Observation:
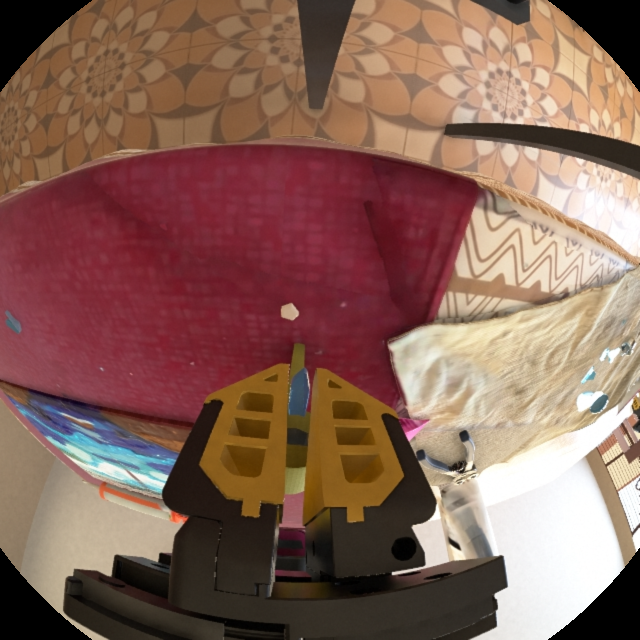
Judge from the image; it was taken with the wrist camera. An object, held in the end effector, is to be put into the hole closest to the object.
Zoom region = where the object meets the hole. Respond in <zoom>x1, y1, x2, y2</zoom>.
<zoom>240, 370, 340, 470</zoom>
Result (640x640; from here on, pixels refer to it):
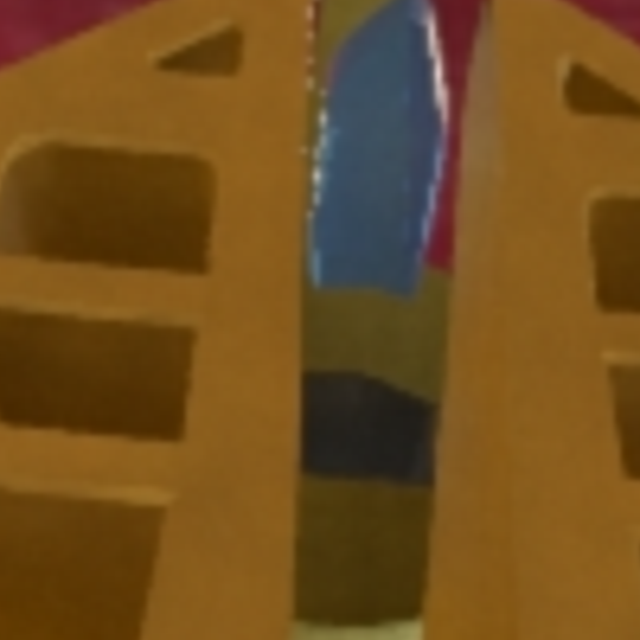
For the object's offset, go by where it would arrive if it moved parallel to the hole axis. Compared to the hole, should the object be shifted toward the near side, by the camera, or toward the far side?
Toward the near side, 9 mm.
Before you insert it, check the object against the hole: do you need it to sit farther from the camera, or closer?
Closer
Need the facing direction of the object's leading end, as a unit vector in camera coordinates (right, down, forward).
[-0.13, 0.78, 0.61]
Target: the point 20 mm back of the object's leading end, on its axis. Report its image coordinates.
(385, 118)
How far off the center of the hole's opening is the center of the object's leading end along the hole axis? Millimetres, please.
7 mm
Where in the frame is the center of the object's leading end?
(364, 277)
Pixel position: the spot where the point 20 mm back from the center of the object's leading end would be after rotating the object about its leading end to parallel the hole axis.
(390, 113)
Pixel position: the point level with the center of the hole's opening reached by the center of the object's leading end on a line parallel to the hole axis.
(357, 323)
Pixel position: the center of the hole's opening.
(342, 424)
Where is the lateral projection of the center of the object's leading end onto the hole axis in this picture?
(349, 381)
